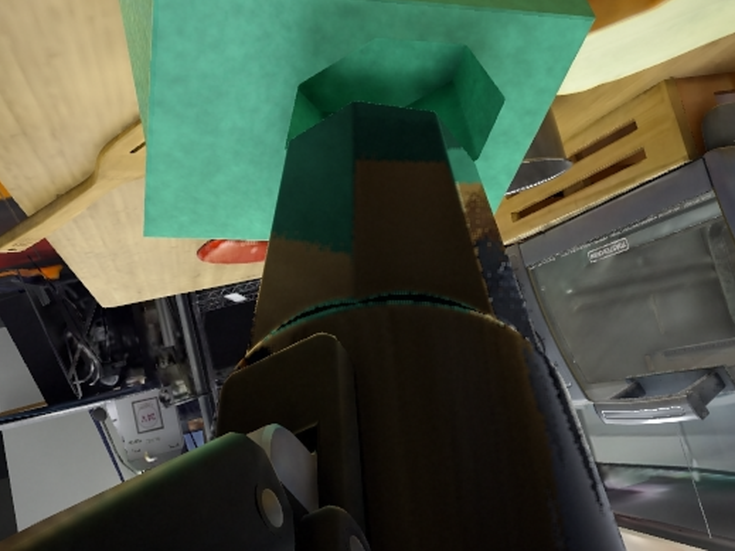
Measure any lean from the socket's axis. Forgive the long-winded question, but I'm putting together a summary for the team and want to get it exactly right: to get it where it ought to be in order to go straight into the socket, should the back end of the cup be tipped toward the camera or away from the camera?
Away

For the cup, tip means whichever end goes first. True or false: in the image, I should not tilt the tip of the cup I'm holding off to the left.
False

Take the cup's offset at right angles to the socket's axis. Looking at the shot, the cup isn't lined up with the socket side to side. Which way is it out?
Left

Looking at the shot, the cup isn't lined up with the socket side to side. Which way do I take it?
Right

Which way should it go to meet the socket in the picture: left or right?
Right
